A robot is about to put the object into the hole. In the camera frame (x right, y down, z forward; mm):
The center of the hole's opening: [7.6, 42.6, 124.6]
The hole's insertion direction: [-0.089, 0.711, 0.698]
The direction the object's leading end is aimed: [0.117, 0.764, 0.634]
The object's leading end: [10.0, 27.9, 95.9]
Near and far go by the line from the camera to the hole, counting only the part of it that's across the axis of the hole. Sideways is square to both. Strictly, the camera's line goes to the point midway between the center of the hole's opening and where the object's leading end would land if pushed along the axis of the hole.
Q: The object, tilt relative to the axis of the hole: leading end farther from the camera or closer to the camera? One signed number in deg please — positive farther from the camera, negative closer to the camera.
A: -1
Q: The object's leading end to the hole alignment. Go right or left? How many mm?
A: Left, 2.9 mm
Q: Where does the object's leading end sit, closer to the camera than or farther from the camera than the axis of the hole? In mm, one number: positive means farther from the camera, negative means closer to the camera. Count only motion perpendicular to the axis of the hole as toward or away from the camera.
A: -9.8
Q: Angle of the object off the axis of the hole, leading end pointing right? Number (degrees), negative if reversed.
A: 13
